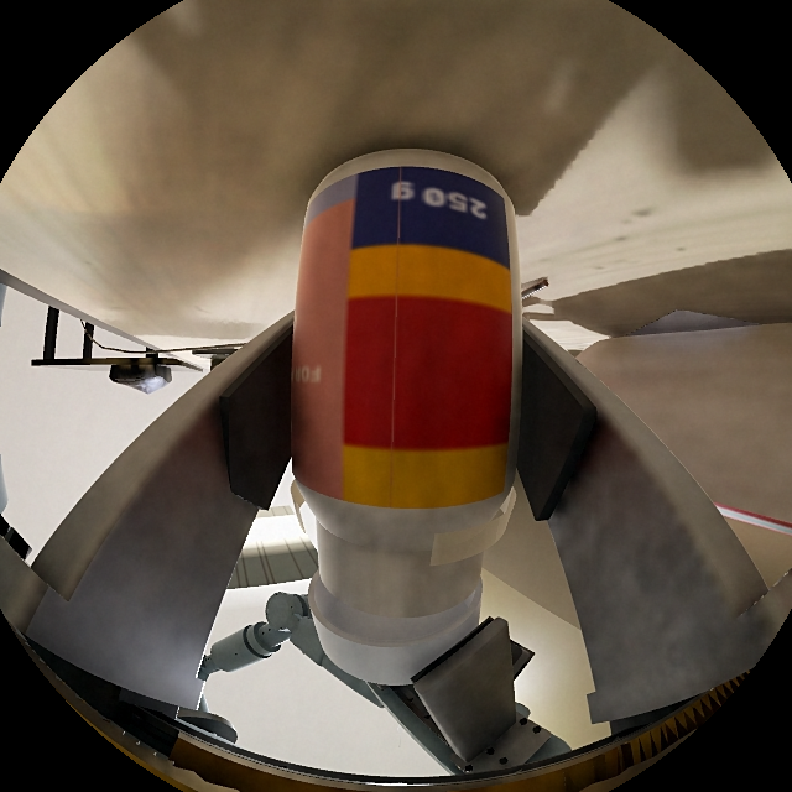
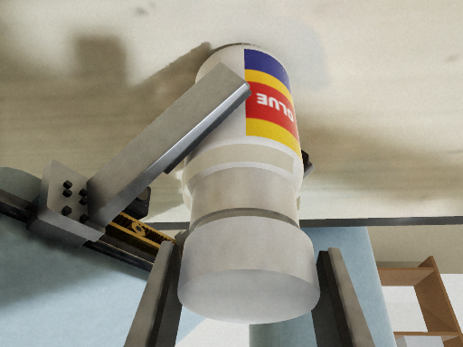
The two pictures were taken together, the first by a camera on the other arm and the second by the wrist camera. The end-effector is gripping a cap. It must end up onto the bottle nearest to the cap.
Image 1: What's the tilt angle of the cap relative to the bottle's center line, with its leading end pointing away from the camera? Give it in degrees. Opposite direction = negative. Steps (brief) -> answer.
Leading end at [394, 582]
10 mm back along its center line: [396, 605]
If it were straight, that would be at [393, 606]
The difference has a component of 1.0 px away from the camera
At about 1.92 px/mm, that's 1.0 / 1.92 = 0.5 mm
Its tail end leans asin(0.5 / 10) = 3° that way, so its leading end points toward the camera
=> -3
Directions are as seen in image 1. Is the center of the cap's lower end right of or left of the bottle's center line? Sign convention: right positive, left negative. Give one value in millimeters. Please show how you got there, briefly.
Leading end at [394, 582], bottle at [400, 565]
Gap along the axis ≈ 7.0 mm
Pushed straight on, it lands at [394, 564]
Its miss has a component of 5.3 px left
Scale that way ≈ 3.45 px/mm
Offset = 5.3 / 3.45 = 1.5 mm
=> -1.5
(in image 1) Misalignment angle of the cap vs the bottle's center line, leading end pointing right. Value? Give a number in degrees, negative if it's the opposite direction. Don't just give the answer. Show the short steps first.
Leading end at [394, 582]
10 mm back along its center line: [396, 605]
If it were straight, that would be at [393, 606]
The difference has a component of 2.9 px right
At about 3.18 px/mm, that's 2.9 / 3.18 = 0.9 mm
Its tail end leans asin(0.9 / 10) = 5° that way, so its leading end points left
=> -5
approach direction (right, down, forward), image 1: [0.03, -1.00, -0.03]
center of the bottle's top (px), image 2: [244, 236]
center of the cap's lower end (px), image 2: [247, 253]
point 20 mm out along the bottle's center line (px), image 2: [244, 284]
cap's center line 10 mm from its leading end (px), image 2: [247, 276]
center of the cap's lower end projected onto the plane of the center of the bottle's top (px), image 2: [247, 237]
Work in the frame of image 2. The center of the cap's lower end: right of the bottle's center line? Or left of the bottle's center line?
right
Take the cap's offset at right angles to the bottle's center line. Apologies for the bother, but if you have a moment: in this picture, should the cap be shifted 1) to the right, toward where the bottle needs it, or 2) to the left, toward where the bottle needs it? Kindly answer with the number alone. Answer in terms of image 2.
2
